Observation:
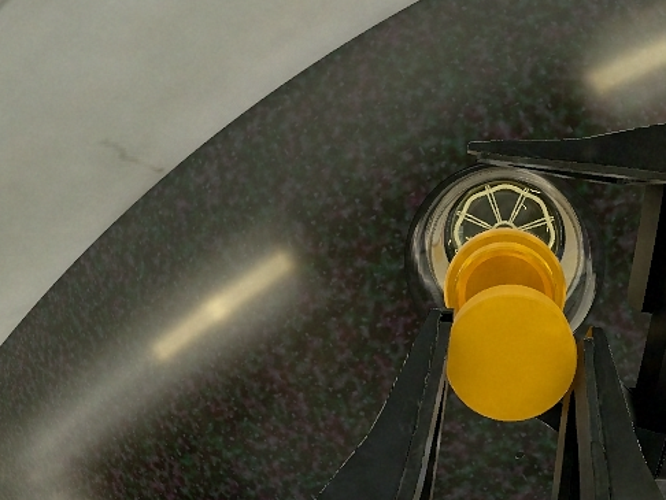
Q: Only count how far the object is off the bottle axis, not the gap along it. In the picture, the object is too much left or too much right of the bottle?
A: Too much right

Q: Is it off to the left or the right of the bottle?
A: right

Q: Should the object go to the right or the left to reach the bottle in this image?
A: The left

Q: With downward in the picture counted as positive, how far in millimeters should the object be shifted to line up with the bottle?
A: -11 mm

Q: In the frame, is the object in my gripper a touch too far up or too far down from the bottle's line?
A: down
